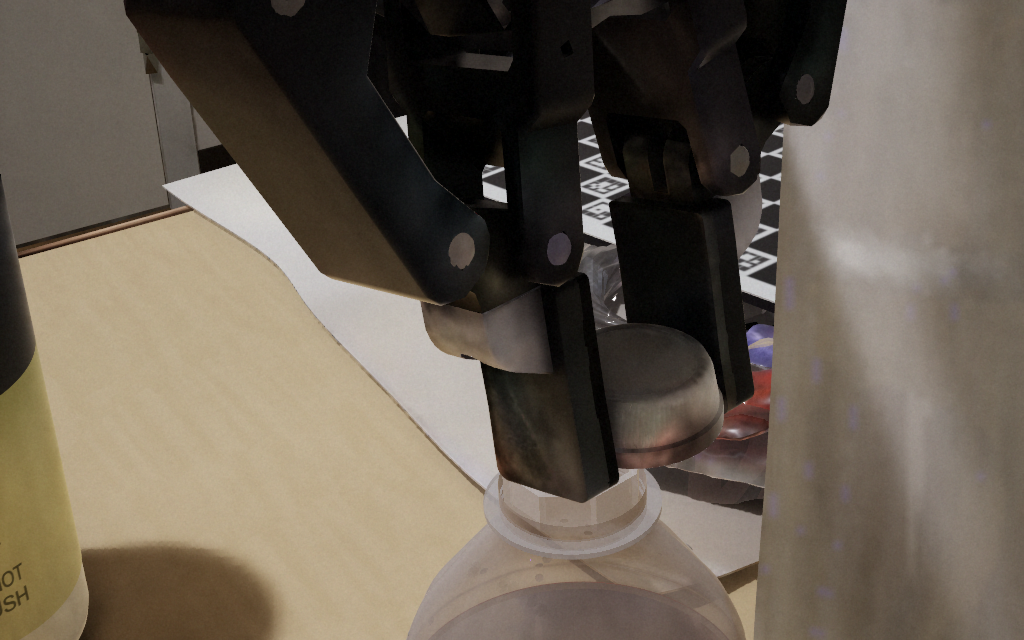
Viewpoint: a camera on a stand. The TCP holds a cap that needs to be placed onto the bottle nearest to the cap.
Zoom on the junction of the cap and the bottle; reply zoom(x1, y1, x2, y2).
zoom(410, 130, 920, 640)
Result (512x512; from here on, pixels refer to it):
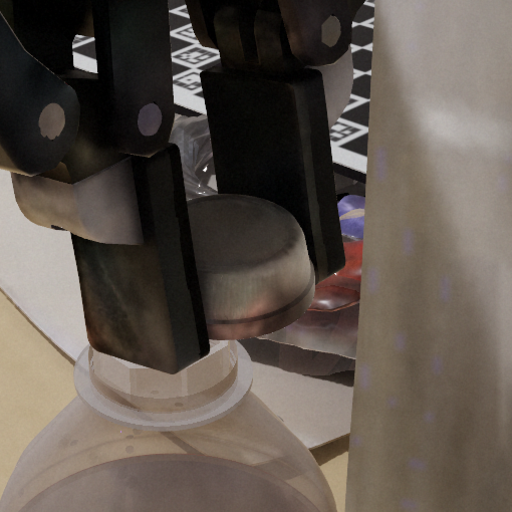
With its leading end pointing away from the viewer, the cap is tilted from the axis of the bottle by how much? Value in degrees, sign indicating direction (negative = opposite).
-1
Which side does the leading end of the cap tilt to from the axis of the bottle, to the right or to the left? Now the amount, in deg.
Right, 1°
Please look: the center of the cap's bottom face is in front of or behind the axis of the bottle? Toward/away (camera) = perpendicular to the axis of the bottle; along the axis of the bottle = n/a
In front
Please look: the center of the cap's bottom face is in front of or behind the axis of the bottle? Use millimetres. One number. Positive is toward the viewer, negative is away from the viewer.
1.7
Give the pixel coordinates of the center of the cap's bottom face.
x=226, y=289
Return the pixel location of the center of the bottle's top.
x=162, y=327
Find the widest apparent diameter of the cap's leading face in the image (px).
177 px
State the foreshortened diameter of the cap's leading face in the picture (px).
97 px
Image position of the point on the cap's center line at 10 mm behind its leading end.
x=224, y=238
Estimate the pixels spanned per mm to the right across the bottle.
5.9
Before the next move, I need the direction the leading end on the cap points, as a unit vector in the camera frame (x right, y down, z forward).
[0.06, 0.87, 0.50]
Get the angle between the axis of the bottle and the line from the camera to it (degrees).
55°
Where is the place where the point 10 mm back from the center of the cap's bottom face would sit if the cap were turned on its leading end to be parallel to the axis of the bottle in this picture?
x=225, y=238
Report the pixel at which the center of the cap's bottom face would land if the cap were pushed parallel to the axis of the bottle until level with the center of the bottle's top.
x=226, y=332
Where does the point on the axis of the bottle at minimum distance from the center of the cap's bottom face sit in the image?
x=160, y=285
